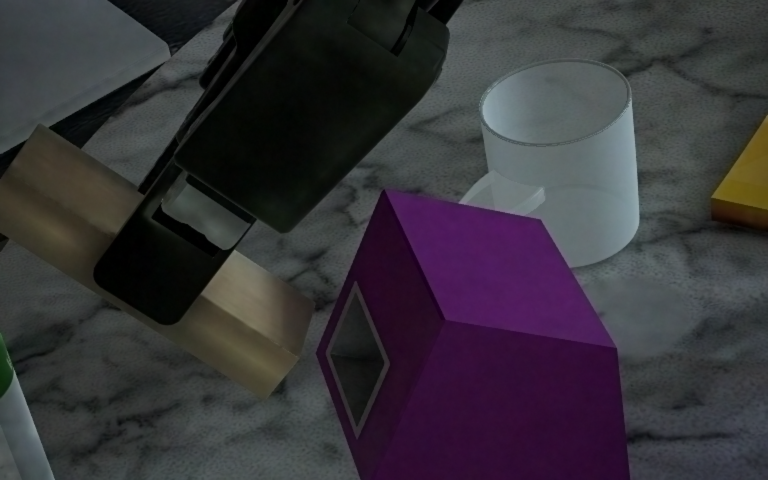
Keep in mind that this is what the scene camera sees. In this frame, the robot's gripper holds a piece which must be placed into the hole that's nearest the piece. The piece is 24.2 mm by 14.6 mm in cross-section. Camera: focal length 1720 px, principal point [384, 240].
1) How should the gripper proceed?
Tilt the piece's back end 24 degrees toward the bottom of the picture and 9 degrees nearer to the camera, pivoting on its leading end. Turn it 5 degrees anticlockwise, as seen from its back end. Then slide it straight in.
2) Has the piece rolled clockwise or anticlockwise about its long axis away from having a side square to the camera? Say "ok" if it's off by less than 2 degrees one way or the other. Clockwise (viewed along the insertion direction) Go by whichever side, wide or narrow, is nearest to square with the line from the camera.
clockwise
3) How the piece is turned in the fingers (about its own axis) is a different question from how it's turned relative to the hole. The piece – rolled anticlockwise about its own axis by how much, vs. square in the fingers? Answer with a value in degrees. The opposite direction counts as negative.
-6
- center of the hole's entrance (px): [356, 358]
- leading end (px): [291, 351]
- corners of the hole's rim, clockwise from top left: [355, 291], [384, 363], [356, 427], [329, 353]
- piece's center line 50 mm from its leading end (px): [104, 231]
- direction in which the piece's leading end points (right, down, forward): [0.82, 0.54, 0.19]
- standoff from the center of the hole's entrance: 16.3 mm
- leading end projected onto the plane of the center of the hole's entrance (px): [356, 360]
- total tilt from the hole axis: 25 degrees
